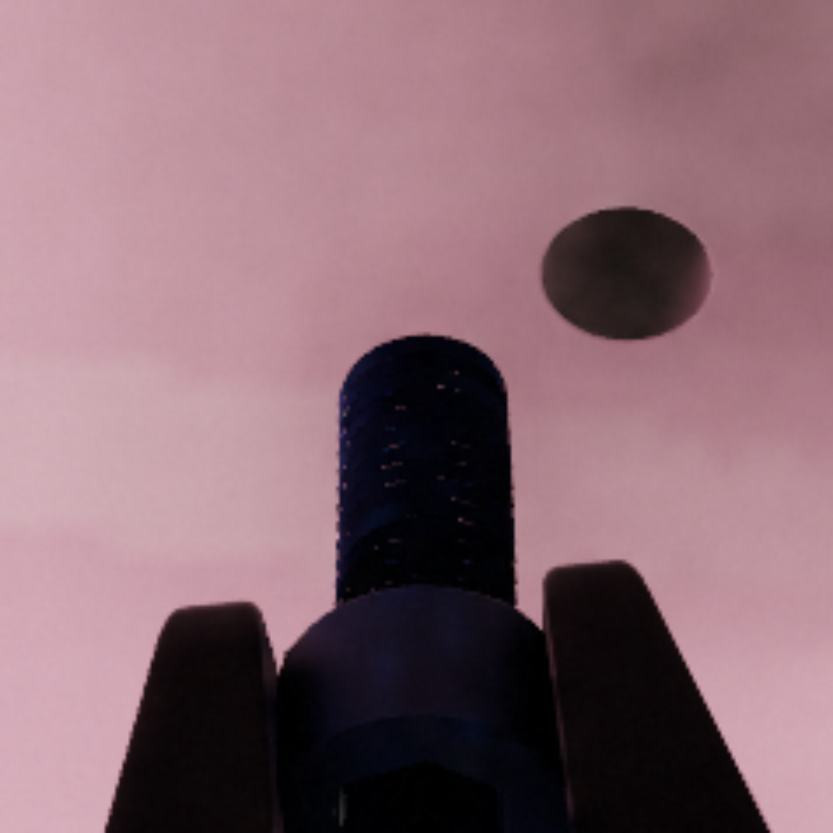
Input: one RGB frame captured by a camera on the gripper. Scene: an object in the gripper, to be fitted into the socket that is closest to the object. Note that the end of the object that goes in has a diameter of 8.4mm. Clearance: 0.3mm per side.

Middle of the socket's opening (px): (626, 276)
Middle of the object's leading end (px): (423, 392)
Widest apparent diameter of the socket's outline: 167 px
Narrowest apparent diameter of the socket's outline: 129 px
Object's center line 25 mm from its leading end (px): (424, 760)
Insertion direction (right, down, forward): [0.04, -0.68, 0.73]
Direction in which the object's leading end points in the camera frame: [-0.04, -0.65, 0.76]
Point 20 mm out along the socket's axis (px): (616, 536)
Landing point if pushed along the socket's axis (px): (444, 205)
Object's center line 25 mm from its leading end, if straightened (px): (378, 779)
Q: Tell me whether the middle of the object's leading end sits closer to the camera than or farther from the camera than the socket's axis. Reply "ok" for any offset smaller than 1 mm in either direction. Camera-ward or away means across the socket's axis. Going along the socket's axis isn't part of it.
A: Closer
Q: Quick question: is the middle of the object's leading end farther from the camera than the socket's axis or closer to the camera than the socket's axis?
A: Closer
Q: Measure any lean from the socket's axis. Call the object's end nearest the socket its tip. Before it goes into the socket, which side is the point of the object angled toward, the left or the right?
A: It's angled toward the left.
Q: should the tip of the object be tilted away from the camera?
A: no
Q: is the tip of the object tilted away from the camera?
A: yes
